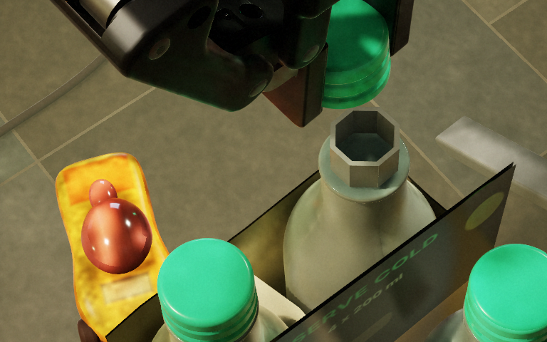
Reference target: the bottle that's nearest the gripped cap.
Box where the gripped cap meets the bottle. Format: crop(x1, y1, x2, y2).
crop(210, 0, 460, 250)
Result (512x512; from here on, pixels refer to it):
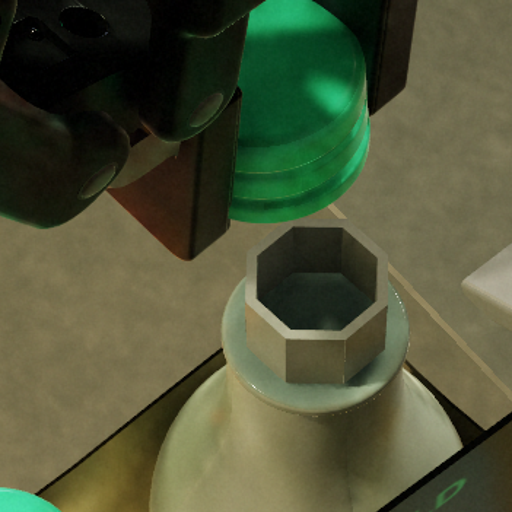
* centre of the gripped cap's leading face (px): [268, 144]
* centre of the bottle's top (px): [317, 277]
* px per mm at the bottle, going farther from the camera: 6.4
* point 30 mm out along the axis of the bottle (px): [320, 152]
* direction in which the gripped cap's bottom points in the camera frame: [0.10, 0.56, 0.82]
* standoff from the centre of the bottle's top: 27.8 mm
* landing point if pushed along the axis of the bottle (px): [269, 259]
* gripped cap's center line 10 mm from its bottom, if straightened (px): [268, 98]
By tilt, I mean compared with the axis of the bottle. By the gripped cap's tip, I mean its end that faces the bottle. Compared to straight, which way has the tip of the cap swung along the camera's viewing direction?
Toward the camera
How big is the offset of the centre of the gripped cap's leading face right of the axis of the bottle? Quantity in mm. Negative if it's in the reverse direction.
-6.4
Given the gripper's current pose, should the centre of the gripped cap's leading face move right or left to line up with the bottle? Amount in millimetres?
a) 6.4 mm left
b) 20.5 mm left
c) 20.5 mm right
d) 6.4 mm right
d
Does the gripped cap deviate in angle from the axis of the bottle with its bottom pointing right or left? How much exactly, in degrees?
3 degrees right
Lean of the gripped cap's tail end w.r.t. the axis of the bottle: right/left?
left
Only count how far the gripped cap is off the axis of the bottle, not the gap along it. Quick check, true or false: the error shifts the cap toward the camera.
False
